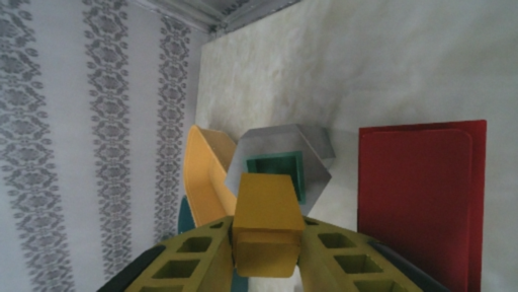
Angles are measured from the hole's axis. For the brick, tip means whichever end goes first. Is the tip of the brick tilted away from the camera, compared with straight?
No

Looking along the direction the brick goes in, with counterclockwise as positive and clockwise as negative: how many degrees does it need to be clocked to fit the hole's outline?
13°

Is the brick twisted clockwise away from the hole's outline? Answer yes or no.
Yes

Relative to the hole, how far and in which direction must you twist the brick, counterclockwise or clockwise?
Twist it 13° counterclockwise.

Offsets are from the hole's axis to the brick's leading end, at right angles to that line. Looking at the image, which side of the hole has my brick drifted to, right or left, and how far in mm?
Left, 6 mm

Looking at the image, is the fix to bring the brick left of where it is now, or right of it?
The fix is to bring it right.

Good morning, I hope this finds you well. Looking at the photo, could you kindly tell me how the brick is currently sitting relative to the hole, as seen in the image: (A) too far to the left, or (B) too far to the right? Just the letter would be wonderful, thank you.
A

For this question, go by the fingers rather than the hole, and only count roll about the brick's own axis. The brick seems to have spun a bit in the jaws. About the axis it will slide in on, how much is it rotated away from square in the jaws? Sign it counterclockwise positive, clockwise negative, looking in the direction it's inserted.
-5°

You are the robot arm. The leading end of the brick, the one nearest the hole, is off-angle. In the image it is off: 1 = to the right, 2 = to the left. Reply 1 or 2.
2

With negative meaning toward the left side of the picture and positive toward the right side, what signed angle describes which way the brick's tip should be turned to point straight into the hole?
+10°

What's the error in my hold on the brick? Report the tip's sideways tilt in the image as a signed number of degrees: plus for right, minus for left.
-10°

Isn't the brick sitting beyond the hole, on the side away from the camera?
Yes
